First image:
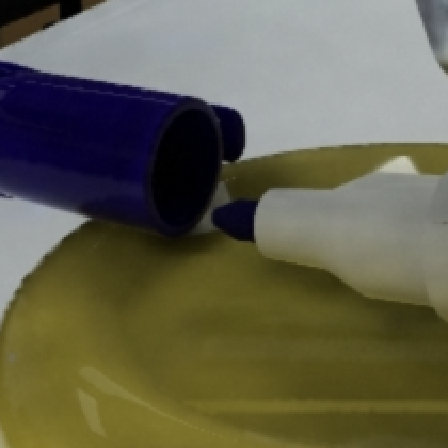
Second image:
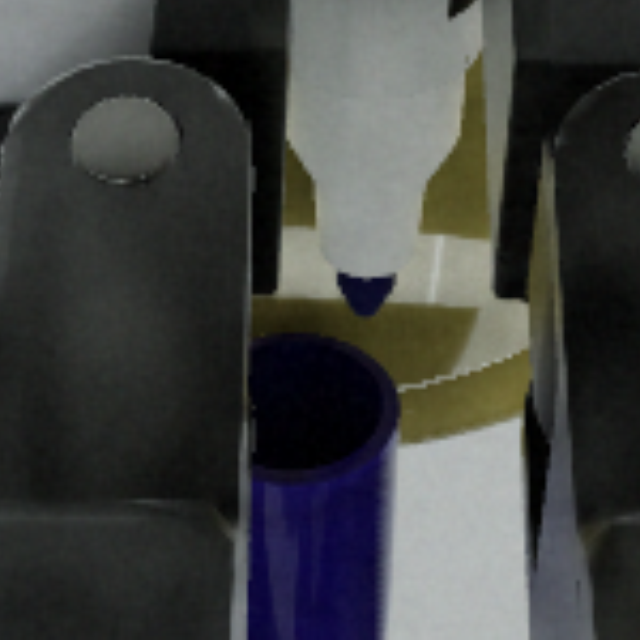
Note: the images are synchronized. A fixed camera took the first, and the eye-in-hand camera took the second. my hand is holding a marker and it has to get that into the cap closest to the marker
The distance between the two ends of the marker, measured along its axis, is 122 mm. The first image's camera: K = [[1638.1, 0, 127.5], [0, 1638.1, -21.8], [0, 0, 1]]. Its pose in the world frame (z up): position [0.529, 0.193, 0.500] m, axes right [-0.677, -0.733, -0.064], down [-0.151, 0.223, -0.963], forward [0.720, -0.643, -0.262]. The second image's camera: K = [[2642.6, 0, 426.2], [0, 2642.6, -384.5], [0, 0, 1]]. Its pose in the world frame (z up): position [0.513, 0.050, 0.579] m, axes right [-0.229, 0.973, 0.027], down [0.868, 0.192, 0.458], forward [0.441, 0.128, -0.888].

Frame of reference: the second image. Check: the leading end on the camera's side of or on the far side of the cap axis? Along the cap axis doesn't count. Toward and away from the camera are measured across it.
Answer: Far side

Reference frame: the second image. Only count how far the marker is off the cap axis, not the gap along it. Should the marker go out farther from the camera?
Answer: No

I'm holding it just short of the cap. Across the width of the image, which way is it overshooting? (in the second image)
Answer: To the right.

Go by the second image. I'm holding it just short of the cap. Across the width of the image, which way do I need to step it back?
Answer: To the left.

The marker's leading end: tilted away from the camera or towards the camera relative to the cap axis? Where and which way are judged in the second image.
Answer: Away

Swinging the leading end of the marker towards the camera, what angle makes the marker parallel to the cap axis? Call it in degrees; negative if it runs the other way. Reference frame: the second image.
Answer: 7
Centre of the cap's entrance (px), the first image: [186, 167]
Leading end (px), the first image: [212, 216]
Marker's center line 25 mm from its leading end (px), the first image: [425, 239]
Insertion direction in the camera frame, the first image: [-0.81, -0.11, 0.57]
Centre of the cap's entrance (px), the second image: [293, 404]
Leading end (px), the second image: [364, 311]
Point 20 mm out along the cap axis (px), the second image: [295, 189]
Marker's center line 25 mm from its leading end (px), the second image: [374, 60]
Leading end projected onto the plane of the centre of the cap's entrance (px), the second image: [363, 381]
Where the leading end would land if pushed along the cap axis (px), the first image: [160, 204]

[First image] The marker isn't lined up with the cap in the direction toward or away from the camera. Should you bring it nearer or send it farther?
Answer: Farther

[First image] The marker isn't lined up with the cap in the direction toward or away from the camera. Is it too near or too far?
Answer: Too near
